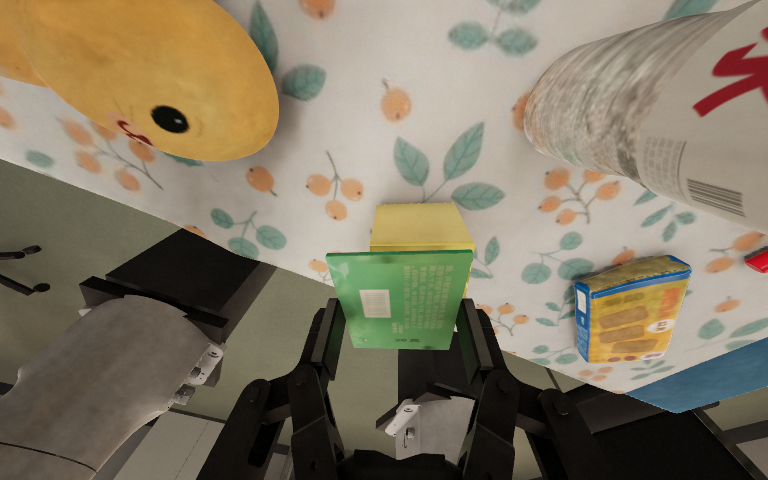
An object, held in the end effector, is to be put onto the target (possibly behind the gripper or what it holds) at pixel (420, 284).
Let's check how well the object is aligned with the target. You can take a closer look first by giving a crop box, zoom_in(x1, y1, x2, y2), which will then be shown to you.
zoom_in(190, 130, 500, 440)
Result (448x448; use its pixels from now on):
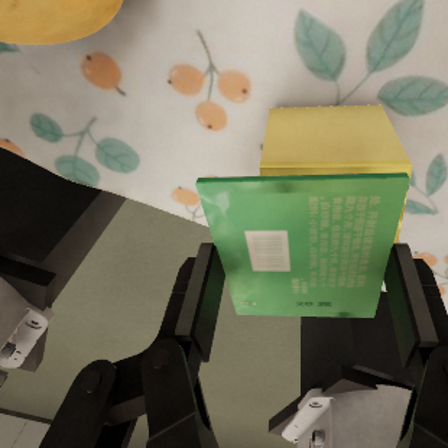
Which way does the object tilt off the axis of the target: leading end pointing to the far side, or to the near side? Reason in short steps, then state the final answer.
Leading end at (301, 257)
10 mm back along its center line: (301, 279)
If it were straight, that would be at (301, 277)
The difference has a component of 2.0 px to the far side
At about 1.64 px/mm, that's 2.0 / 1.64 = 1.2 mm
Its tail end leans asin(1.2 / 10) = 7° that way, so its leading end points to the near side
Answer: Near side
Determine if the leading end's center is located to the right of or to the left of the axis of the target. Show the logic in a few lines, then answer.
Leading end at (301, 257), target at (332, 223)
Gap along the axis ≈ 32.9 mm
Pushed straight on, it lands at (301, 204)
Its miss has a component of 29.4 px left
Scale that way ≈ 1.97 px/mm
Offset = 29.4 / 1.97 = 14.9 mm
Answer: Left
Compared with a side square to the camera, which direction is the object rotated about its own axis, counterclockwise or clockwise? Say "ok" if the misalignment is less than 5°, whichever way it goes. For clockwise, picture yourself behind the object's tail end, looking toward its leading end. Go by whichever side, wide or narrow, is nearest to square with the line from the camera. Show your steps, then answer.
Across its leading end, its midline runs from (221, 256) to (386, 257)
Square to the camera, that would run from (220, 255) to (386, 259)
So it's rolled about 2° counterclockwise
Answer: ok
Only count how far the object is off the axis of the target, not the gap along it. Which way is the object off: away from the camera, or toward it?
toward
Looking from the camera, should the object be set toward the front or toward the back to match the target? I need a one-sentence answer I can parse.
It should be set toward the back.
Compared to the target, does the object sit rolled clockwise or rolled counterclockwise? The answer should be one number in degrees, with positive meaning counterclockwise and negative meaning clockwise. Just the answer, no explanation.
0
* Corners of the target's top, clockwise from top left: (258, 167), (414, 165), (393, 268), (269, 267)
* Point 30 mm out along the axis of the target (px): (337, 271)
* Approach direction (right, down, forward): [0.06, -0.54, 0.84]
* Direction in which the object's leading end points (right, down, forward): [0.05, -0.64, 0.76]
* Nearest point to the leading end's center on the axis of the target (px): (338, 276)
